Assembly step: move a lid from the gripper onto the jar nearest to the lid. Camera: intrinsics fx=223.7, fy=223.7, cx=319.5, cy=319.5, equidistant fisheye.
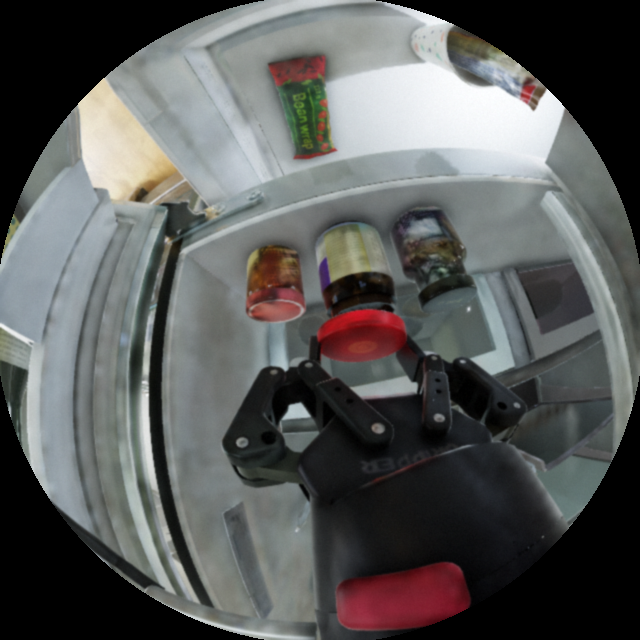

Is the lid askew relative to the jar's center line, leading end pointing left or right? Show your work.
Leading end at (361, 333)
10 mm back along its center line: (362, 346)
If it were straight, that would be at (363, 346)
The difference has a component of 0.9 px left
At about 1.41 px/mm, that's 0.9 / 1.41 = 0.6 mm
Its back end leans asin(0.6 / 10) = 3° that way, so its leading end points right
Final answer: right

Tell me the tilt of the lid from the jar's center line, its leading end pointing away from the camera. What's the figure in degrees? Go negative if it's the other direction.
11
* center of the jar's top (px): (363, 316)
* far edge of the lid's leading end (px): (364, 350)
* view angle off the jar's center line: 70 degrees
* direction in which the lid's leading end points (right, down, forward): [-0.01, -0.86, 0.51]
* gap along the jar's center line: 23.4 mm
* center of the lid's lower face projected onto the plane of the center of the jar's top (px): (355, 304)
